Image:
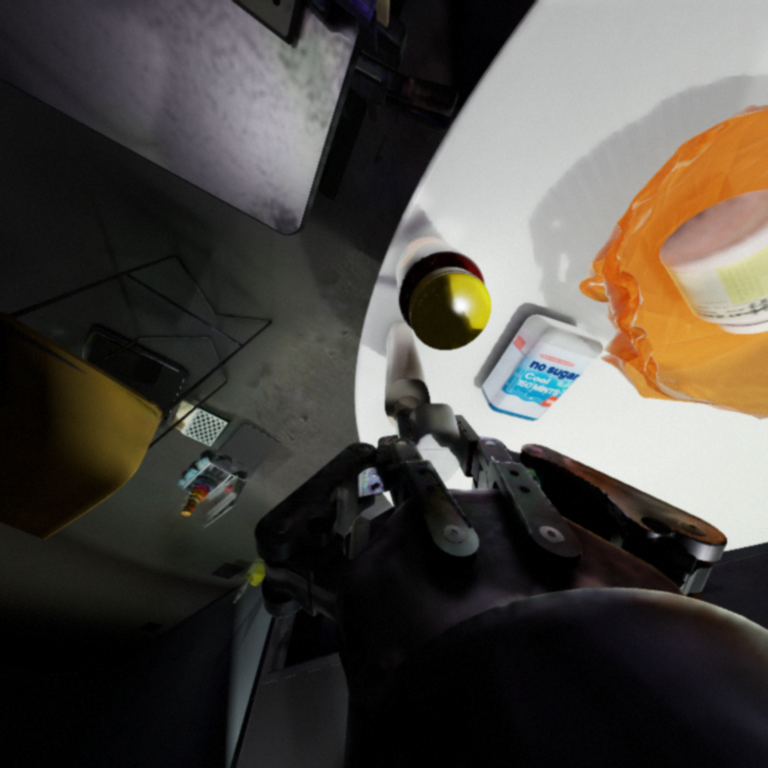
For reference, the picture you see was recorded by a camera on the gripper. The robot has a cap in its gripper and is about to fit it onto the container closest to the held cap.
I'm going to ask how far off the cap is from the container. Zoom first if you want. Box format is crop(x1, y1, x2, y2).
crop(370, 370, 480, 480)
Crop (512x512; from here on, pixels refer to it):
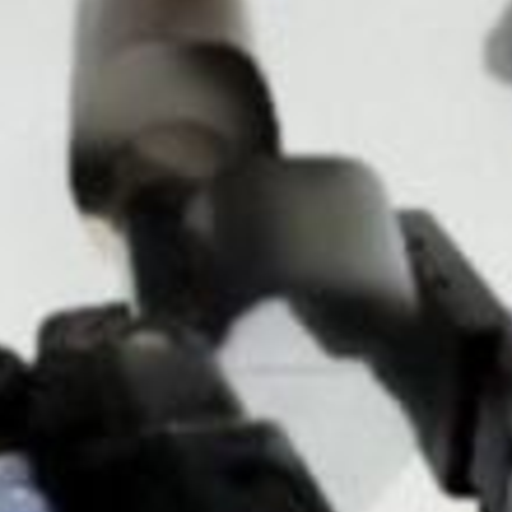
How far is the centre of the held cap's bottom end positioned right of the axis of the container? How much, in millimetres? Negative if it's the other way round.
12.2
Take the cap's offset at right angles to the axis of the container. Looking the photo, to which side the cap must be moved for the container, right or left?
Left
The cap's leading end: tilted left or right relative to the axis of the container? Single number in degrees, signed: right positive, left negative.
-1
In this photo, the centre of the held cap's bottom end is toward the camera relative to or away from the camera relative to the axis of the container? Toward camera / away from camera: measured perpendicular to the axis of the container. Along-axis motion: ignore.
Away
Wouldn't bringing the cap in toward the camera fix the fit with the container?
Yes
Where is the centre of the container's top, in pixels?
(182, 225)
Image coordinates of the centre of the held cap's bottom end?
(280, 281)
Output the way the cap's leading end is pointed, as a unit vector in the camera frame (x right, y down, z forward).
[-0.01, -0.60, 0.80]
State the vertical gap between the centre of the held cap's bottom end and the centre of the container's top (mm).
9.8 mm
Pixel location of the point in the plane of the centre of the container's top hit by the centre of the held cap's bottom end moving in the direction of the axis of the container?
(270, 230)
